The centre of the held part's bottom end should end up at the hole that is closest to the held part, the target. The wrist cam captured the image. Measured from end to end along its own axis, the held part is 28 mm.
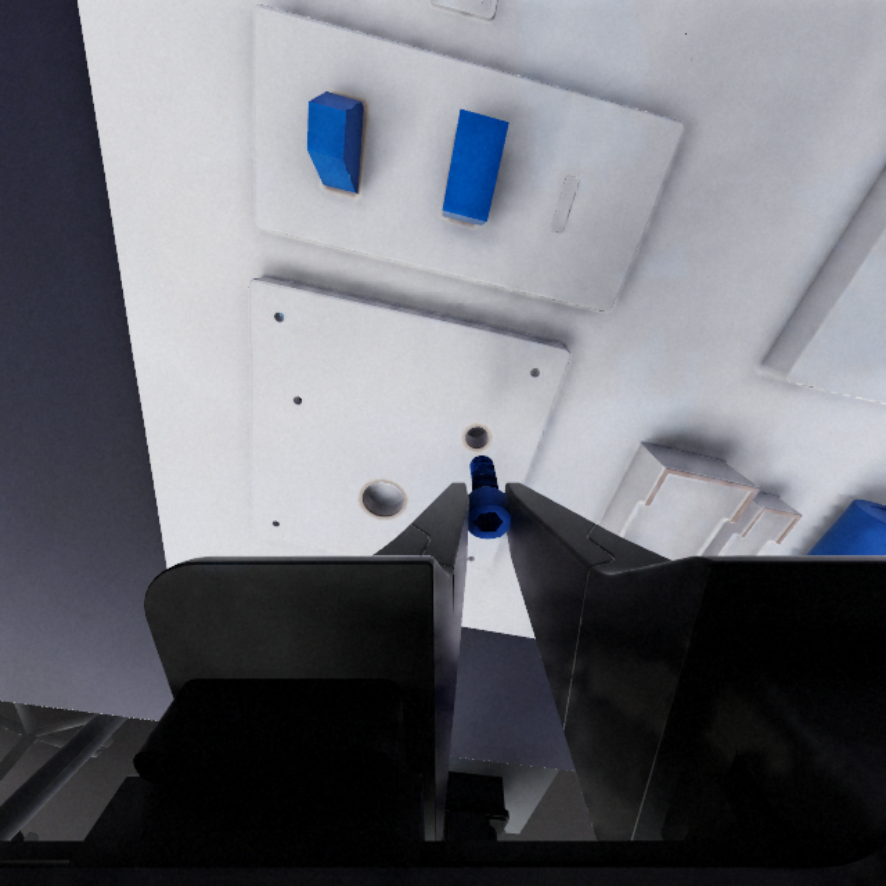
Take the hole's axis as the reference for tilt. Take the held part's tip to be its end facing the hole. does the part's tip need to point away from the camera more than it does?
yes

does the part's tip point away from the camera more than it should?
no

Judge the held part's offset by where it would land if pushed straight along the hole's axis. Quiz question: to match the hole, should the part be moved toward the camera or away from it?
Away from it

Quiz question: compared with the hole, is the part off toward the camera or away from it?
Toward it
